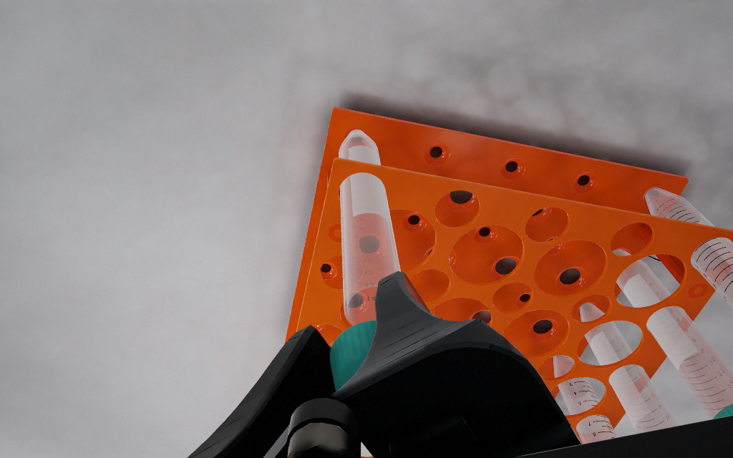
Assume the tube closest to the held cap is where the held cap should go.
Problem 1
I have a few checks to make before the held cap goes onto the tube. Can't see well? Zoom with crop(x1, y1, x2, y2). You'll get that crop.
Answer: crop(270, 220, 450, 400)
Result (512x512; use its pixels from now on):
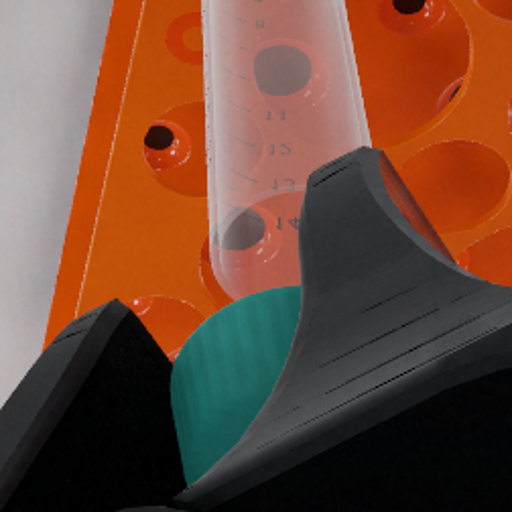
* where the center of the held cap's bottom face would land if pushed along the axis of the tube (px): (282,271)
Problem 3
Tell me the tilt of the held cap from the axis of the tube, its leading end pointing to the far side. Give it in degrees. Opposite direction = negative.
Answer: 2
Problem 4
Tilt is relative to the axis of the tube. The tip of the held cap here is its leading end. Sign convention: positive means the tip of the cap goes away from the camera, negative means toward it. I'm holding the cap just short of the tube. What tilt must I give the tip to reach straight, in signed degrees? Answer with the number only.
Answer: -2
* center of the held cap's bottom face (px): (291,376)
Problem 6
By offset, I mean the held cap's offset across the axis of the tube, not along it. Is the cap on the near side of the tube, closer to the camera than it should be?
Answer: No
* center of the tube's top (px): (299,254)
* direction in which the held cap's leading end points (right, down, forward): [-0.13, -0.52, 0.85]
